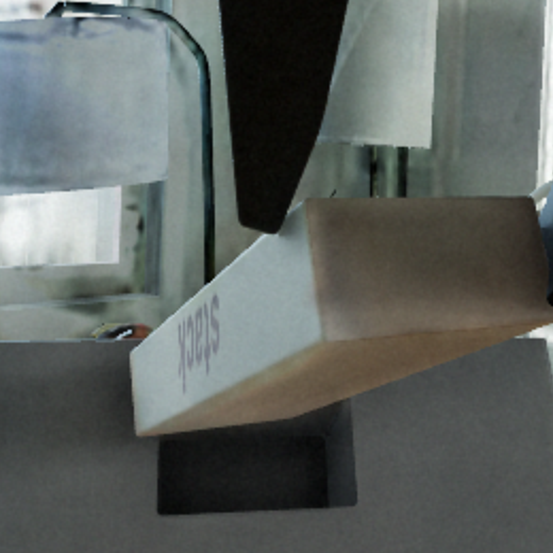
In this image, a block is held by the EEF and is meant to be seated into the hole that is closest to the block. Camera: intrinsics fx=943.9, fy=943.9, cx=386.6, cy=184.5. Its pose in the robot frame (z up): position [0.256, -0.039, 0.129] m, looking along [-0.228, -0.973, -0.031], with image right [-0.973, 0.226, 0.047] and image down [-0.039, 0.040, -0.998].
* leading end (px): (212, 386)
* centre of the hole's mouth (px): (258, 450)
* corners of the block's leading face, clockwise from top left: (128, 351), (282, 339), (292, 418), (135, 438)
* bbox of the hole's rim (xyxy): [156, 391, 358, 516]
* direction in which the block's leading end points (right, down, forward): [-0.44, 0.33, 0.84]
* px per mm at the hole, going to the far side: 6.2
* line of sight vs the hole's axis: 16°
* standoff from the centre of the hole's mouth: 4.4 mm
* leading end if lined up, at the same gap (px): (261, 443)
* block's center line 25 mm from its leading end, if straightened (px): (223, 327)
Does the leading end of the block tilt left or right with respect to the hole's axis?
left
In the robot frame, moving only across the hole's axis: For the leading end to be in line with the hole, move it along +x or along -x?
-x
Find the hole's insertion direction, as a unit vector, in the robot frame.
[0.00, -0.84, -0.54]
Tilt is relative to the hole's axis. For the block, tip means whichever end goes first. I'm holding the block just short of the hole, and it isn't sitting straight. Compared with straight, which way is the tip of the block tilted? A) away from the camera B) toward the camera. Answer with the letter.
A
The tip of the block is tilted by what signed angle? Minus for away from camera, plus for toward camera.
-6°
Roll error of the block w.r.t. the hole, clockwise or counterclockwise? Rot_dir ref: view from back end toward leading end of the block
counterclockwise
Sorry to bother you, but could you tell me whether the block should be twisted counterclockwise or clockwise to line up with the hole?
Clockwise
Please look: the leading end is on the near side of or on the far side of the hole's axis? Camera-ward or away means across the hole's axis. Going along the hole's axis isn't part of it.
far side
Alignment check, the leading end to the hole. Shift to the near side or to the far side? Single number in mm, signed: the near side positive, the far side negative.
7.1
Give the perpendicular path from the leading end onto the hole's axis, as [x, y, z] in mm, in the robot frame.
[-7.7, 5.1, -7.9]
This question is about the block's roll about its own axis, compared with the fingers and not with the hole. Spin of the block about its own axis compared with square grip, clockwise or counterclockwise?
counterclockwise
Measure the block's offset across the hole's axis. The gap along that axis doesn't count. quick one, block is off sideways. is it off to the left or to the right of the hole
to the left
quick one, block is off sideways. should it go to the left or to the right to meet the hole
to the right
